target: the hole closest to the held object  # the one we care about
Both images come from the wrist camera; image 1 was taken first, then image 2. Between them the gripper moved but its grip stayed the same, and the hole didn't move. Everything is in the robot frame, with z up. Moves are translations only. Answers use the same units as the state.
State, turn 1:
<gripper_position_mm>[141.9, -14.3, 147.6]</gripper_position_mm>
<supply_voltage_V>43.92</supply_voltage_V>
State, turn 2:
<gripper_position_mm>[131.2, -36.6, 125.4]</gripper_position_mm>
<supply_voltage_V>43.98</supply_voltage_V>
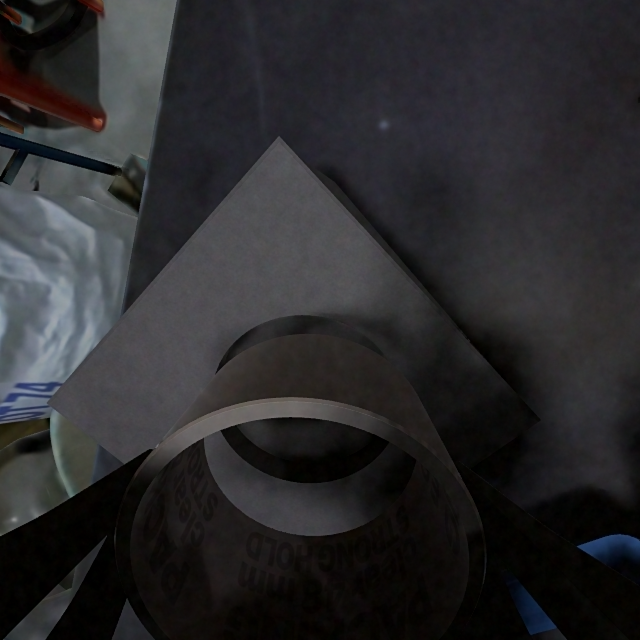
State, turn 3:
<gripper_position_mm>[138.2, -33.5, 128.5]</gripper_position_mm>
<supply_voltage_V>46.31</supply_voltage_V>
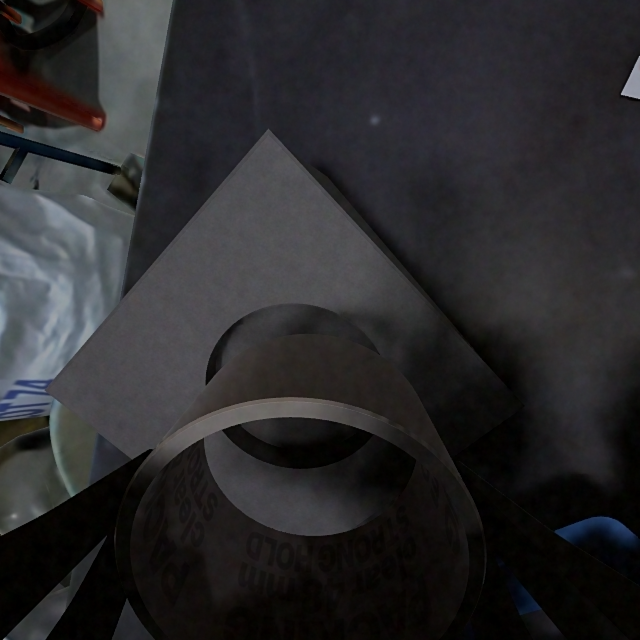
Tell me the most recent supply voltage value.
46.31 V
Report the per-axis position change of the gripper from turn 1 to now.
[-3.7, -19.2, -19.1]
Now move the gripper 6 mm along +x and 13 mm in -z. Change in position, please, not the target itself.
[6.0, 0.0, -13.0]
